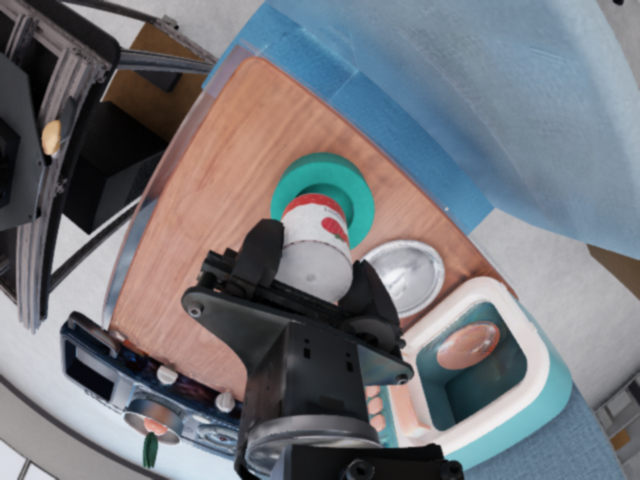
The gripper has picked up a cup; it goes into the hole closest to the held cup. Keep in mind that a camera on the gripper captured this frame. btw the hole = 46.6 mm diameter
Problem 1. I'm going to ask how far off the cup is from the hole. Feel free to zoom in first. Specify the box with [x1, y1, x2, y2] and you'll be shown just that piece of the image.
[220, 130, 380, 290]
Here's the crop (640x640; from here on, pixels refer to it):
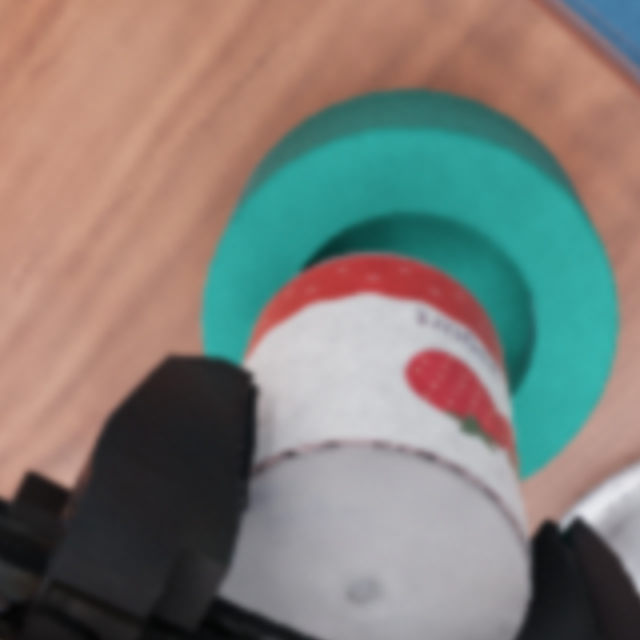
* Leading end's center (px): (375, 368)
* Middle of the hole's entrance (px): (410, 333)
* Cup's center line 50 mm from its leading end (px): (363, 545)
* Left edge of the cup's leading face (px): (249, 366)
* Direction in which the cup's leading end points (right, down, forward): [0.01, -0.53, 0.85]
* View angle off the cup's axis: 29°
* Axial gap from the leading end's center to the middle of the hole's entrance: 16.8 mm
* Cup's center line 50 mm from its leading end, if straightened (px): (368, 523)
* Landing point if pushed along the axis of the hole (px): (376, 329)
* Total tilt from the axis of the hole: 4°
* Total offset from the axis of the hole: 6.2 mm
